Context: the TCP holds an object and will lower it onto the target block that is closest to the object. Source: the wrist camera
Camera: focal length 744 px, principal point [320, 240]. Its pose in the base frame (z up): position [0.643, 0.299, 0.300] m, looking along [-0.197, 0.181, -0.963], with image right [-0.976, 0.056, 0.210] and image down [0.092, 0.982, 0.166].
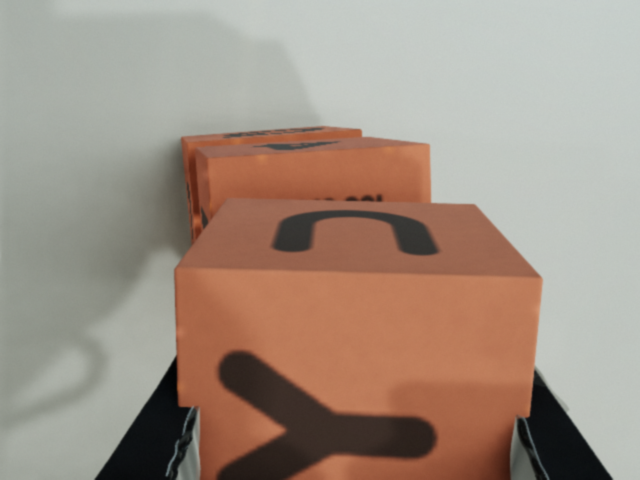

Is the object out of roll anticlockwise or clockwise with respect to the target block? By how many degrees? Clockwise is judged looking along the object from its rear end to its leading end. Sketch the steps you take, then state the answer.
Across its leading end, its midline runs from [227, 315] to [467, 321]
Matched to the target block, that would run from [227, 322] to [467, 314]
So it's rolled about 4° clockwise
=> 4 degrees clockwise

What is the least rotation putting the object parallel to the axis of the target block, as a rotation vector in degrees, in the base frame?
[4, -14, 0]

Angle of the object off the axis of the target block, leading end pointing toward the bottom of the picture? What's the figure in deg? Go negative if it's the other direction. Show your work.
Leading end at [347, 318]
30 mm back along its center line: [349, 381]
If it were straight, that would be at [391, 366]
The difference has a component of 13.4 px toward the bottom of the picture
At about 5.75 px/mm, that's 13.4 / 5.75 = 2.3 mm
Its rear end leans asin(2.3 / 30) = 4° that way, so its leading end points toward the top of the picture
=> -4

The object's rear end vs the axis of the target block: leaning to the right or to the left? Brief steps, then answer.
Leading end at [347, 318]
30 mm back along its center line: [349, 381]
If it were straight, that would be at [391, 366]
The difference has a component of 40.1 px to the left
At about 5.81 px/mm, that's 40.1 / 5.81 = 6.9 mm
Its rear end leans asin(6.9 / 30) = 13° that way, so its leading end points to the right
=> Left

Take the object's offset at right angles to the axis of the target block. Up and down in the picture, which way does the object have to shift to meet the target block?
Up

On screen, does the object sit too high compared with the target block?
No

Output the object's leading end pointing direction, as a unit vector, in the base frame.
[-0.23, -0.06, -0.97]

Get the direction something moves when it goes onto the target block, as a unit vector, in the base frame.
[0.00, 0.00, -1.00]

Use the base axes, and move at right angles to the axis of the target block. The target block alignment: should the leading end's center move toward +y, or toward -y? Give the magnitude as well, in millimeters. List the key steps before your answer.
Move to the right ≈ -1.1 mm, along [-1.00, 0.06, 0.00]
Move toward the bottom of the picture ≈ -9.0 mm, along [0.06, 1.00, 0.00]
y: -1.1 × 0.06 + -9.0 × 1.0 = -9.1 mm
=> 9.1 mm -y

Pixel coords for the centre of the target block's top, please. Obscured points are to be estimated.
[327, 262]

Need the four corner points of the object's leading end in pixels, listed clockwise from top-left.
[226, 197], [476, 203], [459, 430], [228, 424]

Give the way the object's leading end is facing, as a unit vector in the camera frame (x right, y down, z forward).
[0.02, -0.25, 0.97]

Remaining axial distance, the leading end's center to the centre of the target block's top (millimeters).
13.5 mm

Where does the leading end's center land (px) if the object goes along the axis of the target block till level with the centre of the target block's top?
[332, 302]

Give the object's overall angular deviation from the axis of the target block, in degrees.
14
